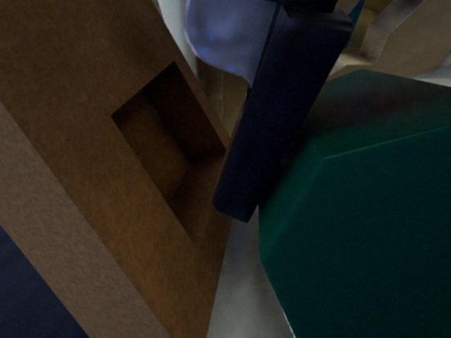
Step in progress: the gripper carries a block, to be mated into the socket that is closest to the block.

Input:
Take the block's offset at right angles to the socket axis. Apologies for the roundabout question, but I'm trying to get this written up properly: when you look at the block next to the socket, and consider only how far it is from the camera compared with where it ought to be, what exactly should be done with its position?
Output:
Move it farther from the camera
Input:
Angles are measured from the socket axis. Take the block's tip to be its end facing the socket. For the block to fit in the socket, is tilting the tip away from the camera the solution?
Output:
Yes
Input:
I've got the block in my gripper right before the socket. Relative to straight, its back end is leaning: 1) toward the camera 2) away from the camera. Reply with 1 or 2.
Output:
2
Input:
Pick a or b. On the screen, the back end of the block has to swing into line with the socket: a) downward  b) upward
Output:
a
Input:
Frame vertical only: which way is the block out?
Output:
Toward the bottom
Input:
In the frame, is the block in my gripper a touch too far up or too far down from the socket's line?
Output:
down
